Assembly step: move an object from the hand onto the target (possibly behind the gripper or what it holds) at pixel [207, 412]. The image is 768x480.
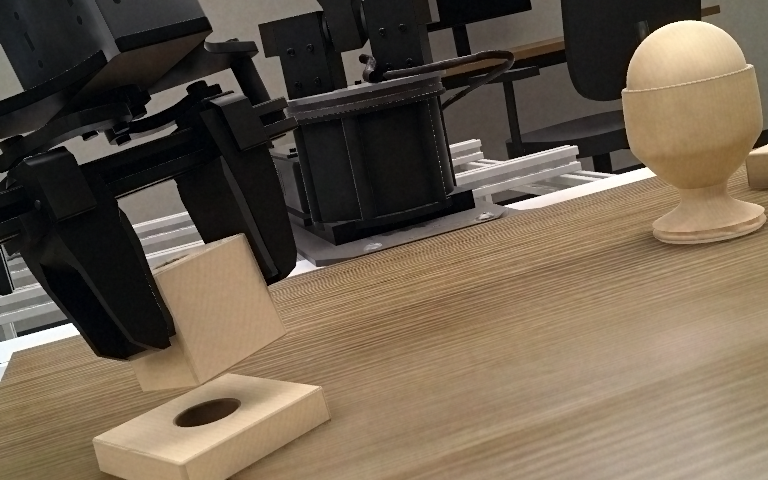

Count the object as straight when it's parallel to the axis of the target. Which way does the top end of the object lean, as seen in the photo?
Left
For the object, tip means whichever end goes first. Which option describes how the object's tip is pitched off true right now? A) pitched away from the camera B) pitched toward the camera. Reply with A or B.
B
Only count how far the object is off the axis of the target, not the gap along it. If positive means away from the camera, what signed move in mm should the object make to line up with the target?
-3.5 mm
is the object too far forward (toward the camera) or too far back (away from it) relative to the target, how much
too far back, 3.5 mm
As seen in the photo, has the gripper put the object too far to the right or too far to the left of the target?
It has put it too far to the right.
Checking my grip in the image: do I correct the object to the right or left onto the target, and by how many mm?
Left, 5.5 mm
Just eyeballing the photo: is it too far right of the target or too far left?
It's too far right.
